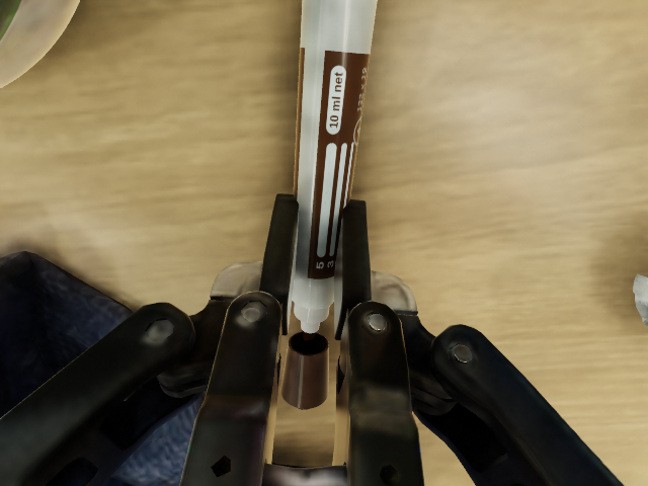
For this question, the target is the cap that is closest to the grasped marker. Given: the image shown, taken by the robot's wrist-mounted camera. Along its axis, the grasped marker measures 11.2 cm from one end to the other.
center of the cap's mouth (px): (308, 342)
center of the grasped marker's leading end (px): (309, 340)
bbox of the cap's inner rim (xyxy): [289, 331, 327, 354]
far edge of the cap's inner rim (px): (309, 331)
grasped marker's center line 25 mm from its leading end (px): (314, 284)
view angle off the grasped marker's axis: 48 degrees
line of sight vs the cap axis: 54 degrees
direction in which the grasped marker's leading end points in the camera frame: [-0.09, 0.88, 0.46]
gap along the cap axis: 1.4 mm
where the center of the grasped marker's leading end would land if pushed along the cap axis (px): (309, 343)

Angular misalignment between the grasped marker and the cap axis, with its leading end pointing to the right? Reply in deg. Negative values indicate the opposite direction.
0

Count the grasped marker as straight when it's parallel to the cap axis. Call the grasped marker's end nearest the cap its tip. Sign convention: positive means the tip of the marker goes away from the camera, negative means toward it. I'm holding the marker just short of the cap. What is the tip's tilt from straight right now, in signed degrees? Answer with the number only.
6
